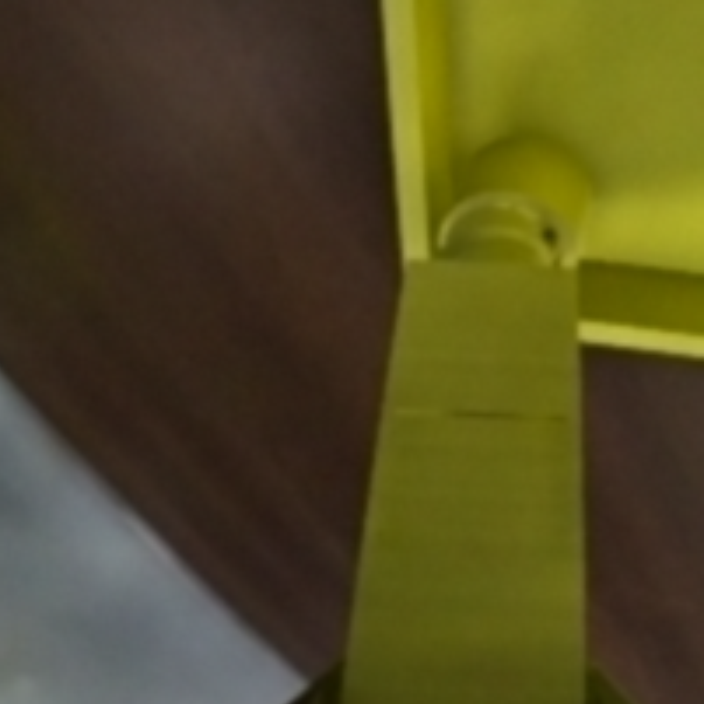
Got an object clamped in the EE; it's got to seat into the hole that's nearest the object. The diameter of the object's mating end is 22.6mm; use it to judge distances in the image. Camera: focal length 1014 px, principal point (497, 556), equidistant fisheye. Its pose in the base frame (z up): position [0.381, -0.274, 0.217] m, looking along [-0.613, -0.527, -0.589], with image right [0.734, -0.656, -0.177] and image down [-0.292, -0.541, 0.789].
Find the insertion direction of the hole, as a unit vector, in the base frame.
[0.00, 0.00, -1.00]
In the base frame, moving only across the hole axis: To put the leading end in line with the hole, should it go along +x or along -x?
-x
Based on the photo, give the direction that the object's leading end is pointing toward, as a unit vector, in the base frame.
[-0.09, 0.11, -0.99]
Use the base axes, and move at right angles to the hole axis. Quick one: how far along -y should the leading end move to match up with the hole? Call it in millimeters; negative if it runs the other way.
11
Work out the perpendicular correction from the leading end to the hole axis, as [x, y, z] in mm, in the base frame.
[-10.6, -11.2, 0.0]
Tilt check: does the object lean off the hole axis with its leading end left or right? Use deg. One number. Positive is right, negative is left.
-8
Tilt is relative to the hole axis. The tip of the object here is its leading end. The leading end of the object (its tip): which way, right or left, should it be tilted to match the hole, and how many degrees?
Right, 8°
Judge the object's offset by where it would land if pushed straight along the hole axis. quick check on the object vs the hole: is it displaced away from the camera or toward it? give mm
toward the camera, 15 mm
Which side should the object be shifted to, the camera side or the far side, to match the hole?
The far side, 15 mm.
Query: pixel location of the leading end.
(494, 245)
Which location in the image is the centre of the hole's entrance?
(508, 249)
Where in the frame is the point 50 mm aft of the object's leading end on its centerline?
(482, 422)
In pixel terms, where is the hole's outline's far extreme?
(495, 290)
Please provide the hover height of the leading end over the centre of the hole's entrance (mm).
20 mm
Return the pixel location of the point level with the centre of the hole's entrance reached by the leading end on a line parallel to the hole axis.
(510, 193)
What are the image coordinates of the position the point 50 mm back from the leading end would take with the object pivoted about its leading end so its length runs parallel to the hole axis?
(440, 416)
